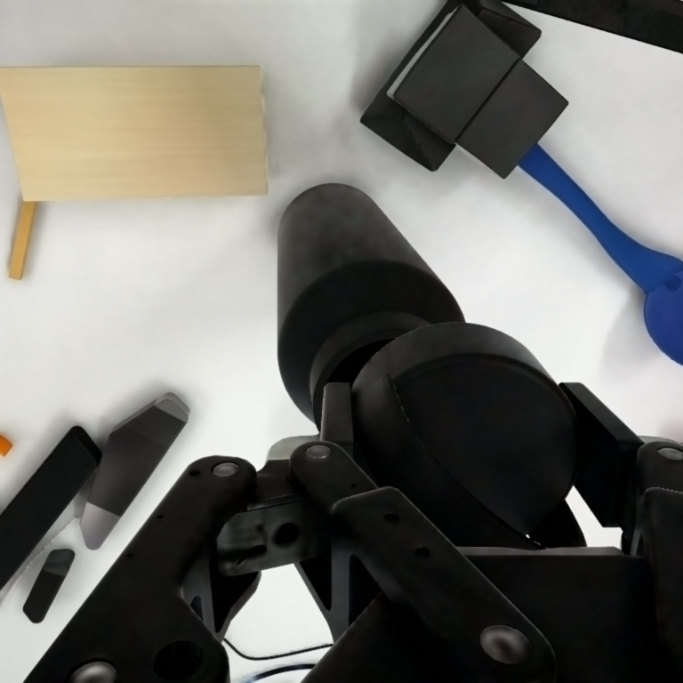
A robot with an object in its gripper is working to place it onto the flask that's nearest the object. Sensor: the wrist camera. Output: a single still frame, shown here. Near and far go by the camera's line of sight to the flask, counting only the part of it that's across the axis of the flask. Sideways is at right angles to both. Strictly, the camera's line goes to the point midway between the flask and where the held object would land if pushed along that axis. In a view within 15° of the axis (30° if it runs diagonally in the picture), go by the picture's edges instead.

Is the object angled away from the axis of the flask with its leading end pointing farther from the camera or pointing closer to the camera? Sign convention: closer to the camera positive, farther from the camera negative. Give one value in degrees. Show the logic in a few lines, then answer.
If it were straight, the object would be seen about 34° from end-on
It's seen about 31° from end-on
Its back end leans 34 - 31 = 3° closer to the camera, so its leading end points farther from the camera
So: -3
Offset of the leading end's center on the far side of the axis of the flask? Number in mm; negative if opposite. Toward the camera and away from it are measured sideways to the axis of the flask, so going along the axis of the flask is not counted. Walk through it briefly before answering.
Leading end at (448, 418), flask at (392, 403)
Gap along the axis ≈ 22.0 mm
Pushed straight on, it lands at (430, 384)
Its miss has a component of 3.5 px closer to the camera
Scale that way ≈ 2.67 px/mm
Offset = 3.5 / 2.67 = 1.3 mm
So: -1.3
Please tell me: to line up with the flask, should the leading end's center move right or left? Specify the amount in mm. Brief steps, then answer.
Leading end at (448, 418), flask at (392, 403)
Gap along the axis ≈ 22.0 mm
Pushed straight on, it lands at (430, 384)
Its miss has a component of 42.8 px right
Scale that way ≈ 3.09 px/mm
Offset = 42.8 / 3.09 = 13.9 mm
So: left, 13.9 mm
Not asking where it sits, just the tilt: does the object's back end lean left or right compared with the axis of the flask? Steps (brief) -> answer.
Leading end at (448, 418)
50 mm back along its center line: (492, 536)
If it were straight, that would be at (509, 539)
The difference has a component of 15.4 px left
At about 4.77 px/mm, that's 15.4 / 4.77 = 3.2 mm
Its back end leans asin(3.2 / 50) = 4° that way, so its leading end points right
So: left
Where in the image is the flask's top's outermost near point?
(361, 336)
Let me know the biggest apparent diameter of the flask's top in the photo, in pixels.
160 px
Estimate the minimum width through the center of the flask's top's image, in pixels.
137 px
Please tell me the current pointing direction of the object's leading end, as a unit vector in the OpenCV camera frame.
[-0.02, -0.37, 0.93]
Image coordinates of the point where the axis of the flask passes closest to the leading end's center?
(405, 440)
